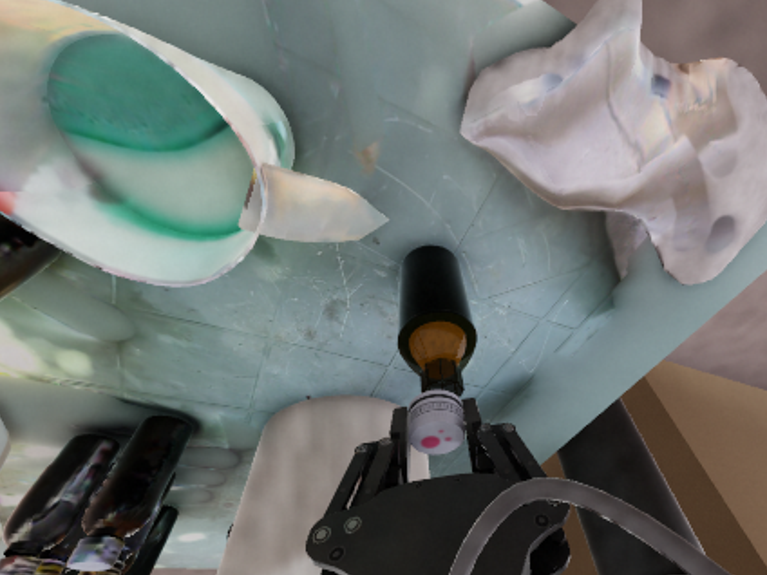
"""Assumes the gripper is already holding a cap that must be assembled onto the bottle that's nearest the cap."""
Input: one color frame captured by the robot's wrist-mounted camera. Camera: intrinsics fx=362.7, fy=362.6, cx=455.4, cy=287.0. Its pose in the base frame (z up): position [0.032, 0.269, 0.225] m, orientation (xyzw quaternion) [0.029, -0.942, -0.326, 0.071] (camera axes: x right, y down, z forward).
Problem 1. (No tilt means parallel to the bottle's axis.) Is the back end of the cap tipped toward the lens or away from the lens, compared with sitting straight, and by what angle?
Toward the lens, 6°
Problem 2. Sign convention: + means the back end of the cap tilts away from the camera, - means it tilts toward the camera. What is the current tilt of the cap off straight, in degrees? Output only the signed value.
-6
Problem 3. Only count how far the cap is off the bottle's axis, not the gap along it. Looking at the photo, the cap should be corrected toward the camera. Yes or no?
Yes
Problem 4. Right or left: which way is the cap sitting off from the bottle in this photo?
left
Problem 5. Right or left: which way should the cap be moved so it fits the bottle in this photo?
right
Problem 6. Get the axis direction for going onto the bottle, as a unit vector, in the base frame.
[0.00, 0.00, -1.00]
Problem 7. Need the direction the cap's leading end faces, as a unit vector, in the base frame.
[-0.02, 0.10, -0.99]
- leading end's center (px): (435, 408)
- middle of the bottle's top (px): (442, 392)
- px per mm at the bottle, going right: 1.8
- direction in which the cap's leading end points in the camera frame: [-0.11, -0.54, 0.84]
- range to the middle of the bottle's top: 20.7 cm
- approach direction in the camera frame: [-0.11, -0.62, 0.78]
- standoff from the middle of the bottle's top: 7.0 mm
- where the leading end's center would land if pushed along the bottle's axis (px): (434, 397)
